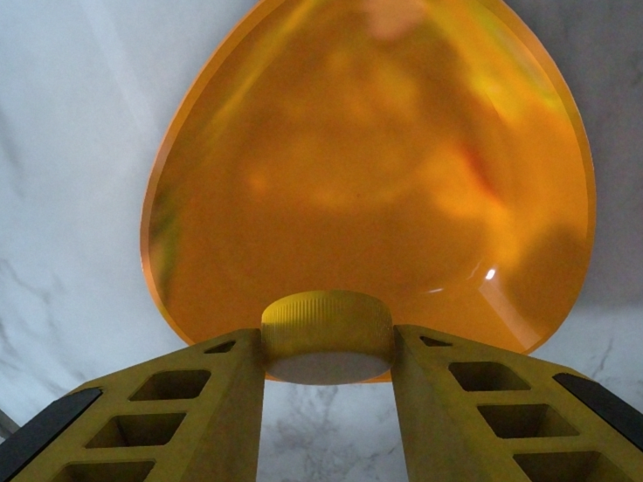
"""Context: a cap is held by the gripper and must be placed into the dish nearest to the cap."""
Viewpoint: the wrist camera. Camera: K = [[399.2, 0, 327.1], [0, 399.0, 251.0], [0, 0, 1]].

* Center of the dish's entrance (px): [376, 256]
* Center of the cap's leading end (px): [327, 318]
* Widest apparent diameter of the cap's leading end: 130 px
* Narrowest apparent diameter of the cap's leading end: 51 px
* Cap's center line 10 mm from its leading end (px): [328, 360]
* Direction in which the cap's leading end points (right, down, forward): [-0.03, -0.84, 0.54]
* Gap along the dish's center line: 7.8 mm
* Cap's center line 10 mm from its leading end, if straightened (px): [327, 351]
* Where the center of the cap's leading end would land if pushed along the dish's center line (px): [326, 296]
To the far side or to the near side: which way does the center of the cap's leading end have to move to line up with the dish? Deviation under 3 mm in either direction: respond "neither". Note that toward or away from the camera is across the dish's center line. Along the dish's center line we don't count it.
Near side
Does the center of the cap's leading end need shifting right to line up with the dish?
Yes
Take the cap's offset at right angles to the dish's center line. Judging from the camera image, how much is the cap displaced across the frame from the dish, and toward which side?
13.1 mm toward the left
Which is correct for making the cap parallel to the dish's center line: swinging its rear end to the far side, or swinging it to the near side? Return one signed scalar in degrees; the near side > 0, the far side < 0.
23
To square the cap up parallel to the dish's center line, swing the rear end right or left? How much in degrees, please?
Right, 2 degrees
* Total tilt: 23 degrees
